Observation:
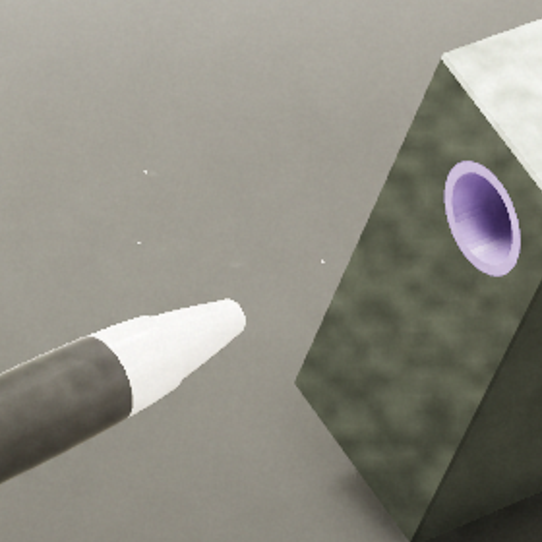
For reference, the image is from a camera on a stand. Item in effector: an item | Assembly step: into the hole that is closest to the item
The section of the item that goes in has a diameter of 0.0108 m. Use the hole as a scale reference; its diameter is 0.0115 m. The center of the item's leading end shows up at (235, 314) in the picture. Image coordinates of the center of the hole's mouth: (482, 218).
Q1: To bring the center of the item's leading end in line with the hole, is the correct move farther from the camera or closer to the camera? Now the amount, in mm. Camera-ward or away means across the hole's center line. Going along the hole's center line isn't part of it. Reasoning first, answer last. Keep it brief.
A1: Leading end at (235, 314), hole at (482, 218)
Gap along the axis ≈ 33.3 mm
Pushed straight in, it lands at (461, 228)
Its miss has a component of 23.0 px farther from the camera
Scale that way ≈ 4.61 px/mm
Offset = 23.0 / 4.61 = 5.0 mm
Final answer: 5.0 mm closer

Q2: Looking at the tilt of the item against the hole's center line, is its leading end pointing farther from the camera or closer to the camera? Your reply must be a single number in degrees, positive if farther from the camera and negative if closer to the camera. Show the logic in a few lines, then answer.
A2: Leading end at (235, 314)
20 mm back along its center line: (95, 382)
If it were straight, that would be at (92, 368)
The difference has a component of 2.9 px farther from the camera
At about 4.29 px/mm, that's 2.9 / 4.29 = 0.7 mm
Its back end leans asin(0.7 / 20) = 2° that way, so its leading end points closer to the camera
Final answer: -2

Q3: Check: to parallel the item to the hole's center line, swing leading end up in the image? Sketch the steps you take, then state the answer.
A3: Leading end at (235, 314)
20 mm back along its center line: (95, 382)
If it were straight, that would be at (92, 368)
The difference has a component of 13.9 px down in the image
At about 8.81 px/mm, that's 13.9 / 8.81 = 1.6 mm
Its back end leans asin(1.6 / 20) = 5° that way, so its leading end points up in the image
Final answer: No
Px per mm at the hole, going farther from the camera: 4.6
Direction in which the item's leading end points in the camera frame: [0.73, -0.37, 0.58]
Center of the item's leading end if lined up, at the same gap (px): (255, 304)
